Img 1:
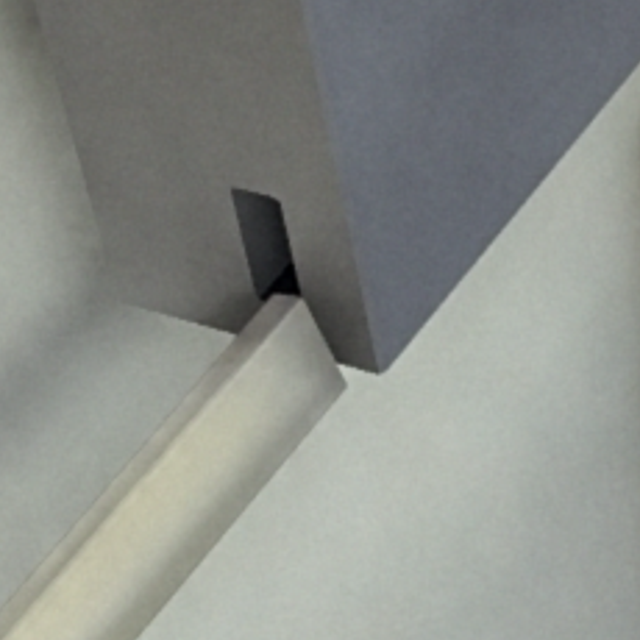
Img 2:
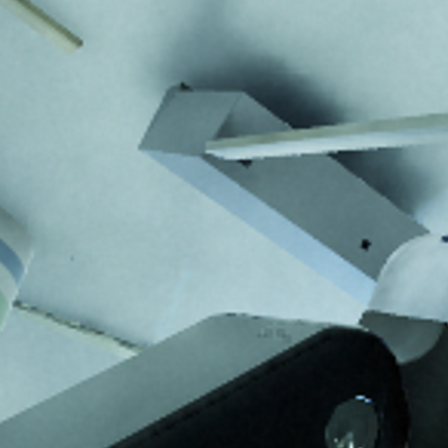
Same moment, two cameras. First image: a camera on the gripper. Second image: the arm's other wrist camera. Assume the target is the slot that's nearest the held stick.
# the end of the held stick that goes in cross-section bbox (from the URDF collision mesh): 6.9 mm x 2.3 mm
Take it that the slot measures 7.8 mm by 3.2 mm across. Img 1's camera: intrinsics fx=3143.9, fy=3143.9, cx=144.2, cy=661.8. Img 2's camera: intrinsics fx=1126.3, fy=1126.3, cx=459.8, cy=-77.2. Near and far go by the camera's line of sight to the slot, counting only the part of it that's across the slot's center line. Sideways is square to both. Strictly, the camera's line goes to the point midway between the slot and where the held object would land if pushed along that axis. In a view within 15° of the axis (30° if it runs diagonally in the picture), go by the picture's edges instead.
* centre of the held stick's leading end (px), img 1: (310, 340)
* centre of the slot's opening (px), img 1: (267, 250)
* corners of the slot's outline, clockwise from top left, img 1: (229, 186), (279, 198), (305, 312), (256, 299)
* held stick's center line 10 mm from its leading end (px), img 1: (202, 464)
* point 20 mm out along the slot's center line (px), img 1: (53, 494)
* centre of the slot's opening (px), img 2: (238, 153)
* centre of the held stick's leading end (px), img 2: (218, 150)
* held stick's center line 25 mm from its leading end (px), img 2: (261, 146)
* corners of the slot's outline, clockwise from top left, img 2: (229, 137), (255, 156), (247, 168), (221, 149)
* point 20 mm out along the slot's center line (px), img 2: (274, 157)
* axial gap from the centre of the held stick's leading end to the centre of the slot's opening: 1.0 mm
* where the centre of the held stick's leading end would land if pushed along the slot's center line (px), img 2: (216, 150)
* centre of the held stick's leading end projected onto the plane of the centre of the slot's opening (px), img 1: (320, 329)
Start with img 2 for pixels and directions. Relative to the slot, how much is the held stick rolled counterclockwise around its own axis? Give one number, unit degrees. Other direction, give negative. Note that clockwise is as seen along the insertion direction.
14
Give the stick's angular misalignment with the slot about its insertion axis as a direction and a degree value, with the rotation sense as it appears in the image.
anticlockwise 14 deg
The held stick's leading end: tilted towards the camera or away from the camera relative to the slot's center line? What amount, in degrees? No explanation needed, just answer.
1° away
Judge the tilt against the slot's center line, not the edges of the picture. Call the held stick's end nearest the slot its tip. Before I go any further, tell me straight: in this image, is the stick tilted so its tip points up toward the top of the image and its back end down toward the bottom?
No
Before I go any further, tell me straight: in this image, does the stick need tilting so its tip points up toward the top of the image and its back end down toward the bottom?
Yes
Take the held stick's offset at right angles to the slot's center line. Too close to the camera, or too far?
Too close.
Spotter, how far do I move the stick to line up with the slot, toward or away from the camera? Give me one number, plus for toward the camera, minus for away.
-5.4 mm
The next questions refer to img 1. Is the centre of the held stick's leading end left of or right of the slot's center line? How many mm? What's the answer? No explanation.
4.9 mm right
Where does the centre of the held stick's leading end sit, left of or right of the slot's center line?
right
